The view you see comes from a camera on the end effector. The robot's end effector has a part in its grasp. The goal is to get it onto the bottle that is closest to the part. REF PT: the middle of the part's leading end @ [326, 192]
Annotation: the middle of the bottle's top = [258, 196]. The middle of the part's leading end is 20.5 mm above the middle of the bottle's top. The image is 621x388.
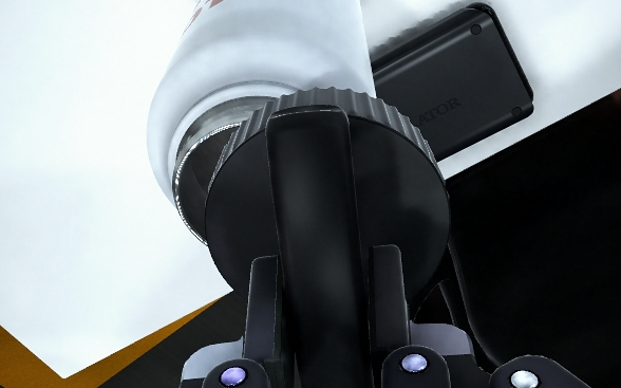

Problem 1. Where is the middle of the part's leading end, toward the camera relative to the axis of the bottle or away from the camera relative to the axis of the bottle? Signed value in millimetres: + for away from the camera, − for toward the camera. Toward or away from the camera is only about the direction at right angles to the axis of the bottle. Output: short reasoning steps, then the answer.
Leading end at [326, 192], bottle at [258, 196]
Gap along the axis ≈ 20.5 mm
Pushed straight on, it lands at [325, 159]
Its miss has a component of 41.0 px toward the camera
Scale that way ≈ 2.57 px/mm
Offset = 41.0 / 2.57 = 16.0 mm
=> -16.0
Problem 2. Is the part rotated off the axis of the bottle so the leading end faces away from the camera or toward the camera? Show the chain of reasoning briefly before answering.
Leading end at [326, 192]
50 mm back along its center line: [329, 288]
If it were straight, that would be at [330, 300]
The difference has a component of 11.9 px toward the camera
At about 3.19 px/mm, that's 11.9 / 3.19 = 3.7 mm
Its back end leans asin(3.7 / 50) = 4° that way, so its leading end points away from the camera
=> Away
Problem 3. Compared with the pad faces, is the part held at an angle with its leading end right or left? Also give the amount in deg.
0°
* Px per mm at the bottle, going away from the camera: 2.5
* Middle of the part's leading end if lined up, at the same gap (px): [254, 231]
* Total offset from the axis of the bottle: 27.1 mm
